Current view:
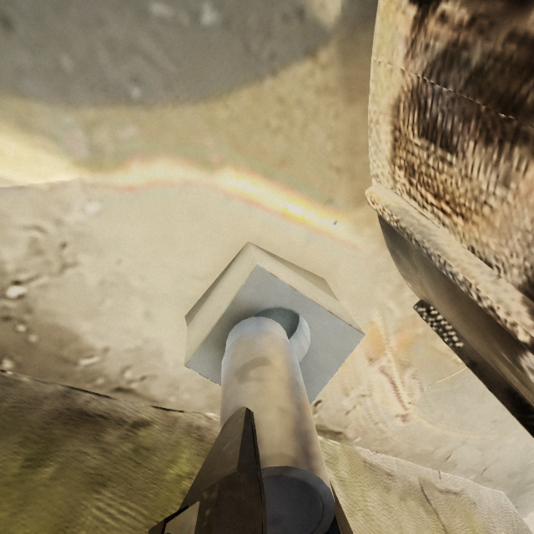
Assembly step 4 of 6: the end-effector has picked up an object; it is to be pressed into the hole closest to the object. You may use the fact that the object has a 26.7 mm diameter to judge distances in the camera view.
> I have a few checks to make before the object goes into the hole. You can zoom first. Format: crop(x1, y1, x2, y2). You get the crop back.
crop(130, 244, 420, 534)
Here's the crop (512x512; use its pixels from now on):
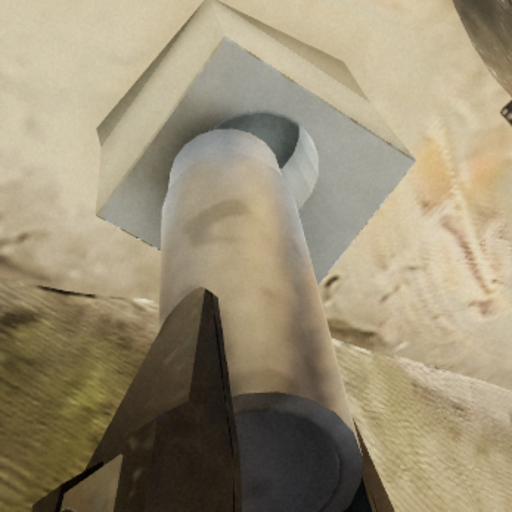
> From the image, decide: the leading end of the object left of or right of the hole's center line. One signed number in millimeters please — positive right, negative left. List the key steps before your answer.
Leading end at (225, 178), hole at (255, 170)
Gap along the axis ≈ 2.8 mm
Pushed straight in, it lands at (223, 173)
Its miss has a component of 31.4 px left
Scale that way ≈ 4.54 px/mm
Offset = 31.4 / 4.54 = 6.9 mm
Final answer: -6.9
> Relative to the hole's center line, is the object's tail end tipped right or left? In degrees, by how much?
4° left
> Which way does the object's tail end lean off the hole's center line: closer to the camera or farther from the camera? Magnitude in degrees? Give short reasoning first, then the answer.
Leading end at (225, 178)
50 mm back along its center line: (242, 331)
If it were straight, that would be at (259, 314)
The difference has a component of 10.9 px farther from the camera
At about 5.33 px/mm, that's 10.9 / 5.33 = 2.0 mm
Its tail end leans asin(2.0 / 50) = 2° that way, so its leading end points closer to the camera
Final answer: 2° farther
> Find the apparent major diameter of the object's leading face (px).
110
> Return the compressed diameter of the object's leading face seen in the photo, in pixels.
96
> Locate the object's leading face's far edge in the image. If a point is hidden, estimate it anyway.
(239, 224)
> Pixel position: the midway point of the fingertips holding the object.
(259, 346)
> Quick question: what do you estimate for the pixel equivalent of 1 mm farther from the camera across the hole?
4.1
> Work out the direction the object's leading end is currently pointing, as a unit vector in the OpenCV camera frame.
[-0.07, -0.33, 0.94]
